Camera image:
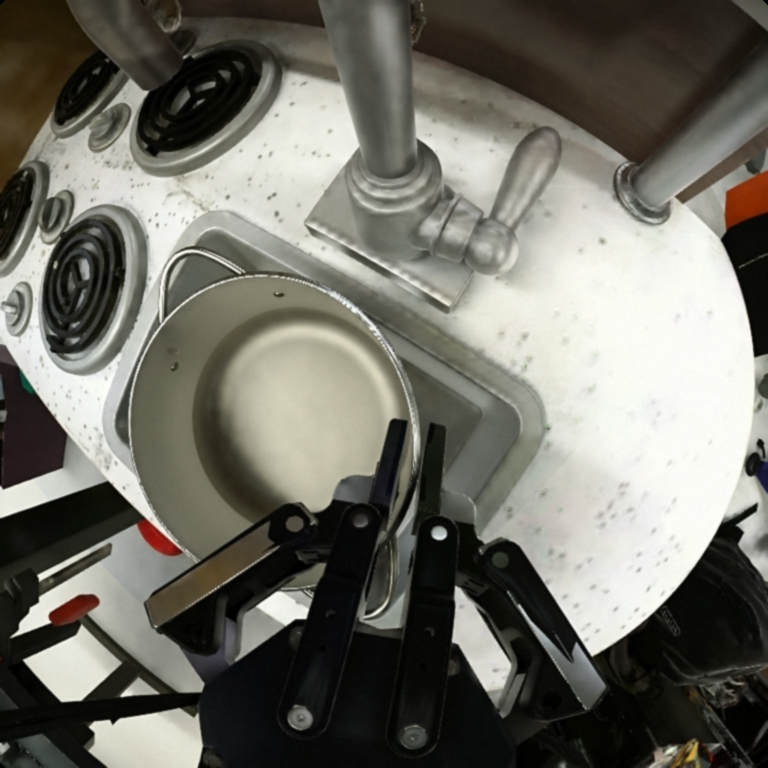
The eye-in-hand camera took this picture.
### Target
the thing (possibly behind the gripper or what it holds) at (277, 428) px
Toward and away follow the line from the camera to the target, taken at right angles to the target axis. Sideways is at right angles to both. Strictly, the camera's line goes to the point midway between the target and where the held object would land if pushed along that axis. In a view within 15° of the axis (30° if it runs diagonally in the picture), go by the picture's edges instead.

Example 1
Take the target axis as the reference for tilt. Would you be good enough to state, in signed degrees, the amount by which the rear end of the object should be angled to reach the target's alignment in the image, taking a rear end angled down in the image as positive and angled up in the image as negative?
+2°
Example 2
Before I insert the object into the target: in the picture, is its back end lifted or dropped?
Lifted
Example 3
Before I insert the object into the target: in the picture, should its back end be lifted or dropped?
Dropped
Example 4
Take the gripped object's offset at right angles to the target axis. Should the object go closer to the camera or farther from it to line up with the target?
Farther
